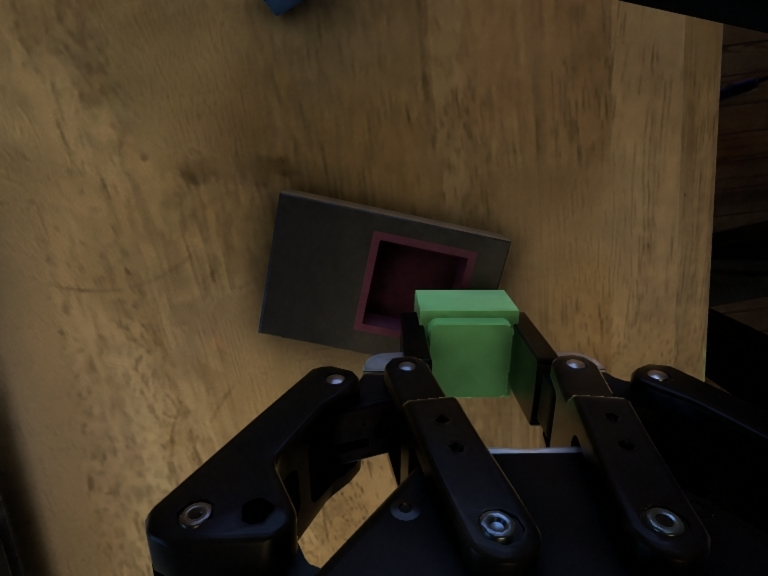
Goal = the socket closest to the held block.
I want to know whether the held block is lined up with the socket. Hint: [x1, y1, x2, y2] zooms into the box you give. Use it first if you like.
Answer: [290, 130, 630, 470]
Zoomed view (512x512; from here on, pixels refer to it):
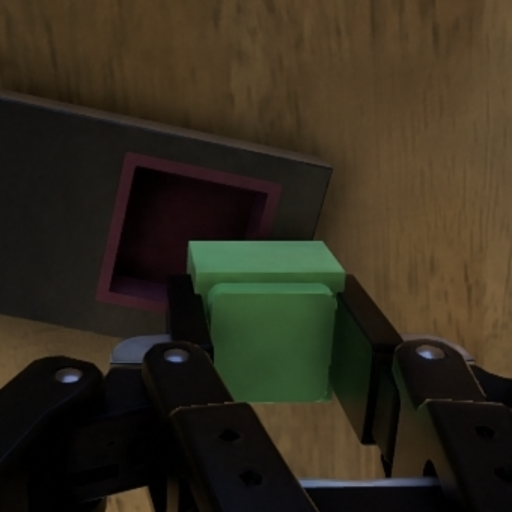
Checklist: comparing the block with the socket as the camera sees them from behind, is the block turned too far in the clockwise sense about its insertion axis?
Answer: No
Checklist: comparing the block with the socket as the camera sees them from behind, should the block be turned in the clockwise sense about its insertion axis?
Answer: Yes
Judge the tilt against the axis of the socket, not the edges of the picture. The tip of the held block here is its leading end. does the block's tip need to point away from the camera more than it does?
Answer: yes
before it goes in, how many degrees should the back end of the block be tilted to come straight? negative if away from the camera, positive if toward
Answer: +4.3°
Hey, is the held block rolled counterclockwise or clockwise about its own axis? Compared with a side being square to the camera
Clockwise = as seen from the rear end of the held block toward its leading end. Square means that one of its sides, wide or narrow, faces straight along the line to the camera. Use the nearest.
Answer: Clockwise
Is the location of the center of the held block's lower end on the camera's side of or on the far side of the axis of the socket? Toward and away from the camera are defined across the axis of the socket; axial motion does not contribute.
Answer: Far side
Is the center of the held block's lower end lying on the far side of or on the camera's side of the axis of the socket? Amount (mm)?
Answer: 17 mm to the far side
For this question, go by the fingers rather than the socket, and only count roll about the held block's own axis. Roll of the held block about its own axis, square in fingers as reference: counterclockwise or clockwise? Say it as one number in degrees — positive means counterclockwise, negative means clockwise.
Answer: -0.7
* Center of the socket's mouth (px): (186, 243)
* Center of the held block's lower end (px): (251, 302)
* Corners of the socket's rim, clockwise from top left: (135, 165), (268, 193), (235, 317), (108, 291)
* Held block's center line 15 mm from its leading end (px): (262, 330)
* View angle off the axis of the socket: 16.3°
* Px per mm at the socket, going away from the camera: 4.0
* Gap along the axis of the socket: 6 mm
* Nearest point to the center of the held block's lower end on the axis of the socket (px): (188, 249)
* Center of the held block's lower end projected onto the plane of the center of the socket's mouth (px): (248, 294)
